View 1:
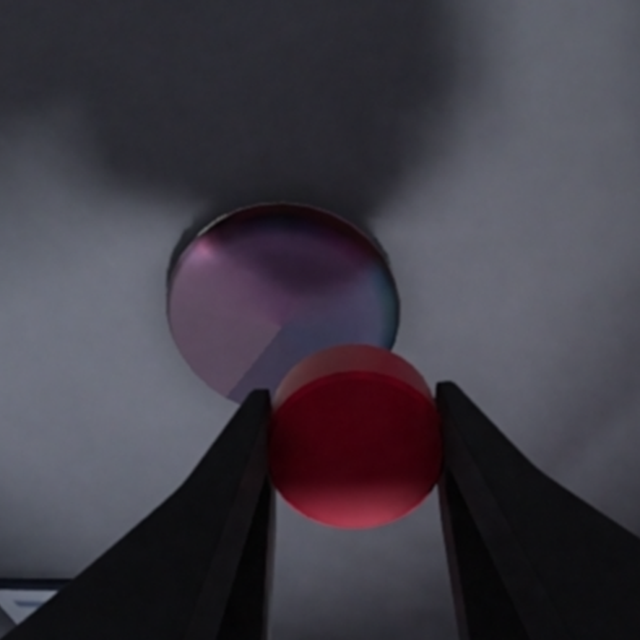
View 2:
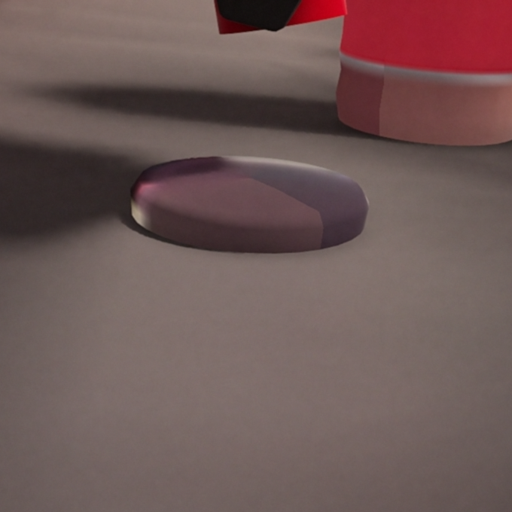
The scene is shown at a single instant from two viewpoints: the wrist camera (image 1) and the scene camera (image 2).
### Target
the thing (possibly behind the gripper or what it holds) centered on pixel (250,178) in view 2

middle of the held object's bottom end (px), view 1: (353, 420)
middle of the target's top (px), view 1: (279, 328)
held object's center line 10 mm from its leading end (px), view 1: (355, 446)
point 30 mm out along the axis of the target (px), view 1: (268, 408)
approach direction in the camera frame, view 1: [-0.02, -0.32, 0.95]
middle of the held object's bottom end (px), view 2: (283, 23)
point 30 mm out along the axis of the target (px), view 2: (258, 46)
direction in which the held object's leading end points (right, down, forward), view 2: [0.15, 0.95, 0.28]
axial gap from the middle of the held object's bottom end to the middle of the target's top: 33.4 mm
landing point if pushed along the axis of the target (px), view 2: (273, 164)
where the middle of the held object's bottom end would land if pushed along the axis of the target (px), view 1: (348, 328)

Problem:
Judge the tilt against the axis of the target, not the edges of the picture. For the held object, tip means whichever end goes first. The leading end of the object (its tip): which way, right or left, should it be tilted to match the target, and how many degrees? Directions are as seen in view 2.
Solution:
Left, 12°

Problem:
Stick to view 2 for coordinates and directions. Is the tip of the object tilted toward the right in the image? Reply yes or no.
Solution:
yes

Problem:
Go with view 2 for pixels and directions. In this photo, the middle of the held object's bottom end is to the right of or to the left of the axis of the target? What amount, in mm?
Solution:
right, 5.2 mm

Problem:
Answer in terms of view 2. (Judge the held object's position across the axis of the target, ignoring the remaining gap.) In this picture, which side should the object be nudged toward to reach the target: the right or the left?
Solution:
It should be nudged toward the left.

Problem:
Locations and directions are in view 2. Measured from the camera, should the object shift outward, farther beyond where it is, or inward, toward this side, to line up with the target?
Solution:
Inward

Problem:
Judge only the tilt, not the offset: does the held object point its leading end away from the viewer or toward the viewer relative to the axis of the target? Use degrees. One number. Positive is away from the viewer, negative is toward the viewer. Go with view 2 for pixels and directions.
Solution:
-4

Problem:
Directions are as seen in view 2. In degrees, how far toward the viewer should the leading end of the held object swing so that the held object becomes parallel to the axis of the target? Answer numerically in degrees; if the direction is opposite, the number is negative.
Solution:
-4

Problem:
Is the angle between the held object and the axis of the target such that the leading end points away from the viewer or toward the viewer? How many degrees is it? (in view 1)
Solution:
away, 13°

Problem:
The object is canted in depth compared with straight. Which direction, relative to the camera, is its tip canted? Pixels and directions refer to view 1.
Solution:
Away from the camera
